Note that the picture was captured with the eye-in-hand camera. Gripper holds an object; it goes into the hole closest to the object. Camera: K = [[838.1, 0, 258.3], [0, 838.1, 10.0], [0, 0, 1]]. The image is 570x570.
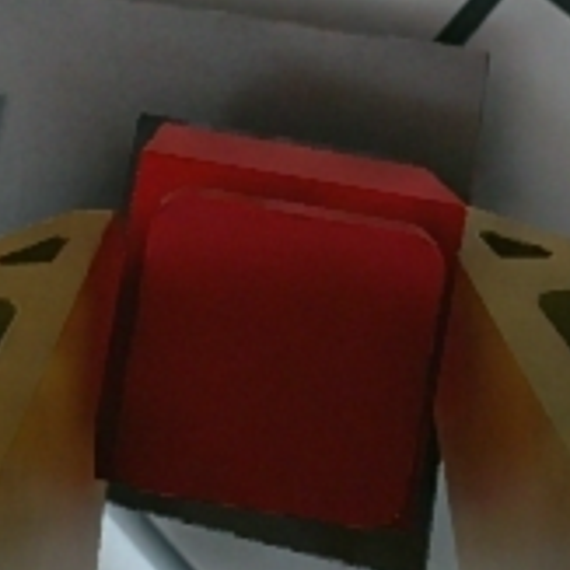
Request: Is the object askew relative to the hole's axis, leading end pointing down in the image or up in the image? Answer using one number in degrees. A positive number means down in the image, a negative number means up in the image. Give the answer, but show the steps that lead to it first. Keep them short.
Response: Leading end at [272, 277]
20 mm back along its center line: [277, 346]
If it were straight, that would be at [246, 293]
The difference has a component of 53.2 px down in the image
At about 11.25 px/mm, that's 53.2 / 11.25 = 4.7 mm
Its back end leans asin(4.7 / 20) = 14° that way, so its leading end points up in the image
Final answer: -14
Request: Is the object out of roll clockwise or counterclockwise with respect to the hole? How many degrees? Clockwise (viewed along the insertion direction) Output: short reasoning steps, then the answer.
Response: Across its leading end, its midline runs from [139, 255] to [404, 300]
Matched to the hole, that would run from [139, 256] to [404, 299]
So it's rolled about 1° clockwise
Final answer: 1° clockwise
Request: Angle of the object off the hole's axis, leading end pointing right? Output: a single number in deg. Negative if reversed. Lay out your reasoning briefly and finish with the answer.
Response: Leading end at [272, 277]
20 mm back along its center line: [277, 346]
If it were straight, that would be at [246, 293]
The difference has a component of 29.6 px right
At about 10.54 px/mm, that's 29.6 / 10.54 = 2.8 mm
Its back end leans asin(2.8 / 20) = 8° that way, so its leading end points left
Final answer: -8
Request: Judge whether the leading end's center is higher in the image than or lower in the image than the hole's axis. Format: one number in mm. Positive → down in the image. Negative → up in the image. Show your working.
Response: Leading end at [272, 277], hole at [247, 278]
Gap along the axis ≈ 7.9 mm
Pushed straight in, it lands at [279, 273]
Its miss has a component of 5.7 px up in the image
Scale that way ≈ 8.25 px/mm
Offset = 5.7 / 8.25 = 0.7 mm
Final answer: -0.7
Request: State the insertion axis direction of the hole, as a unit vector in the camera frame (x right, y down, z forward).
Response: [0.13, 0.23, 0.96]
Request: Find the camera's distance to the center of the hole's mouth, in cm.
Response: 11.2 cm
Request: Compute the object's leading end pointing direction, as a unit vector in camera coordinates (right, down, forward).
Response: [-0.01, 0.00, 1.00]
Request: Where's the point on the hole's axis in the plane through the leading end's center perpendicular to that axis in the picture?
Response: [237, 283]
